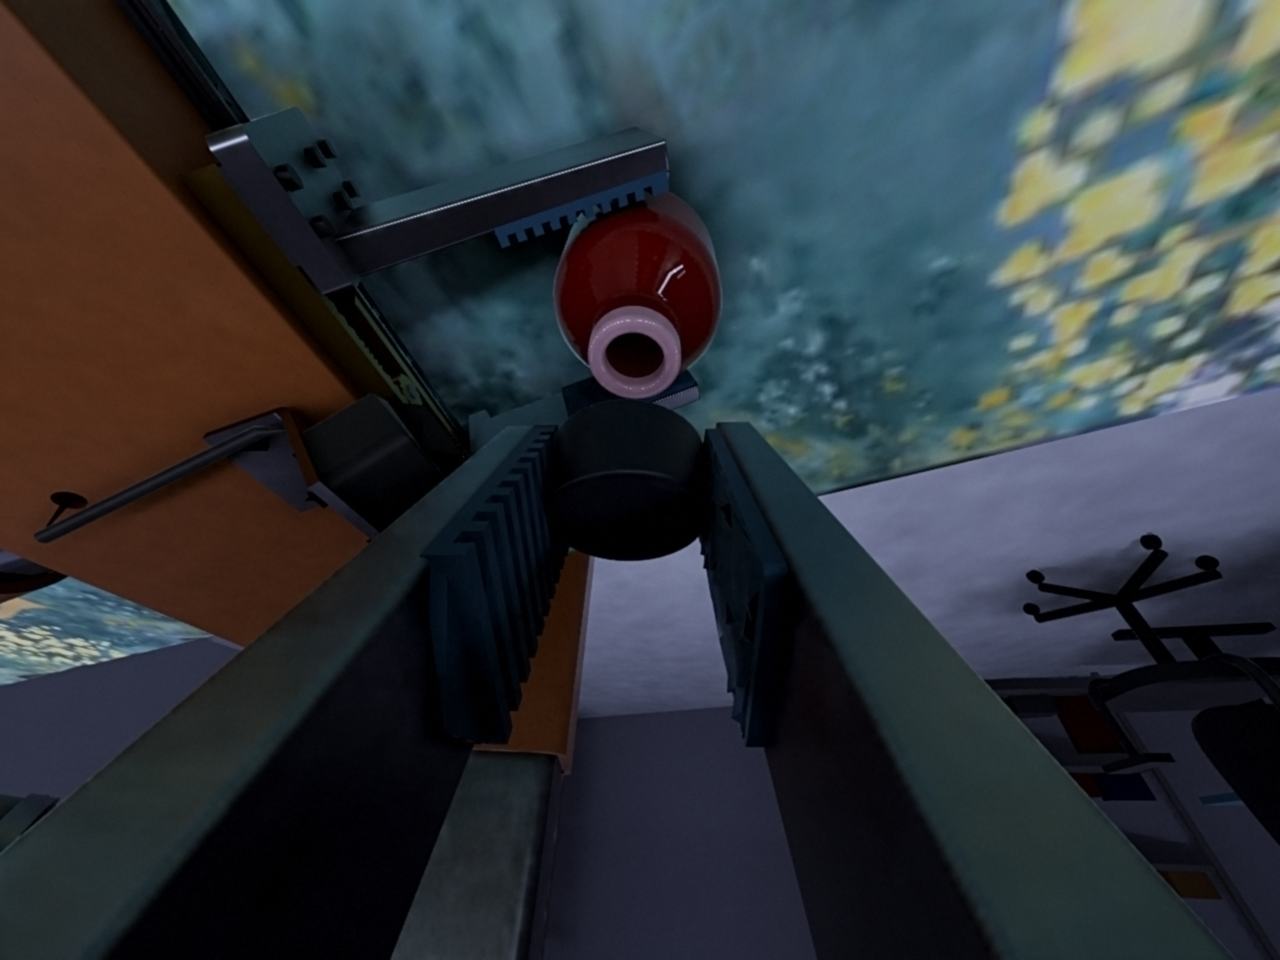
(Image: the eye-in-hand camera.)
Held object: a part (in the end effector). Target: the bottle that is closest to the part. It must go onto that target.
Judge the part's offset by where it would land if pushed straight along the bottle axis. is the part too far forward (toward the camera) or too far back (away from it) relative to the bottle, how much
too far forward, 4.1 mm
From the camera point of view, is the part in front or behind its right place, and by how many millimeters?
In front, 4.1 mm
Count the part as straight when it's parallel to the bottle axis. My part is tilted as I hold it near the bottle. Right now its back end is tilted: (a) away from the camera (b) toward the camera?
a
